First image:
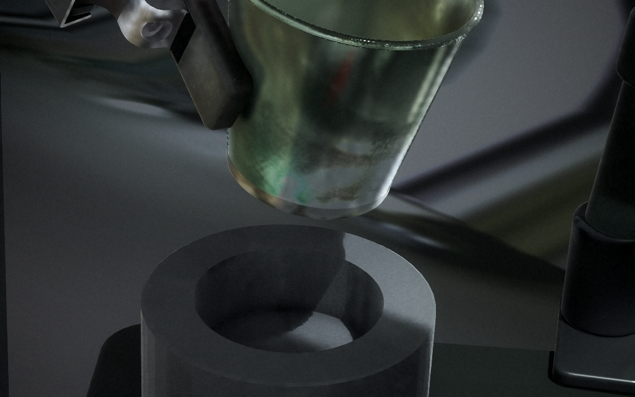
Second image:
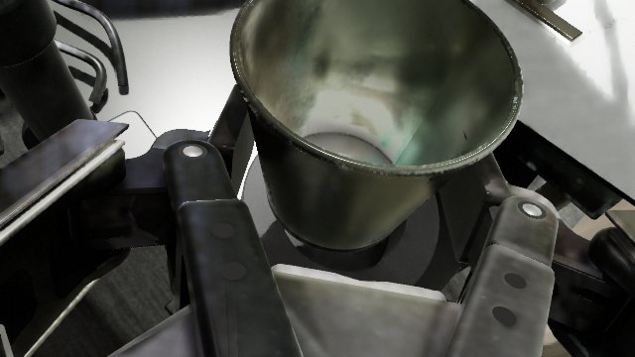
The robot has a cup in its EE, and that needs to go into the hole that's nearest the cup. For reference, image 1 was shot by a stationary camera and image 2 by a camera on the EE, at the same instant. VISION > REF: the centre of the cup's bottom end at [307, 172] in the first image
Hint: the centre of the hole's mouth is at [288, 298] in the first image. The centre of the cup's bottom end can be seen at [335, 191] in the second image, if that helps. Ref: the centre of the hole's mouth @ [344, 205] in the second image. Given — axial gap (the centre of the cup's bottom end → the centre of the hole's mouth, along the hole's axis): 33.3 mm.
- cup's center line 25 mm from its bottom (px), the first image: [325, 98]
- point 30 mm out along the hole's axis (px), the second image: [365, 176]
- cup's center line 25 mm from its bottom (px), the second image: [348, 147]
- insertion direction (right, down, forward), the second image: [-0.20, 0.39, 0.90]
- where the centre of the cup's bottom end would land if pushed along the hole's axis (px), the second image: [315, 222]
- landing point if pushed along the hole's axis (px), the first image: [302, 272]

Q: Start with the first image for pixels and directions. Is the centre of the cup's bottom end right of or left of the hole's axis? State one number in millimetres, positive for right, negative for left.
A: 4

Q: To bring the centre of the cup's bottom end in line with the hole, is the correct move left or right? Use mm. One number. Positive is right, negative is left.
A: -4

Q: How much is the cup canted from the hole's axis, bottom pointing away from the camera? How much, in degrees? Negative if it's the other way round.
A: 5

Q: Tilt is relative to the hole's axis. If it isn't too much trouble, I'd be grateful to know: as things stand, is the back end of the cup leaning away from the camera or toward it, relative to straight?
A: Toward

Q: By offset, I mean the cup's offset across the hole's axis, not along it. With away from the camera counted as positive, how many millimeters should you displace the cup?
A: -14 mm

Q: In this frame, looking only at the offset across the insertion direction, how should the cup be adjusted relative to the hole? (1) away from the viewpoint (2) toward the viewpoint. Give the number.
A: 2
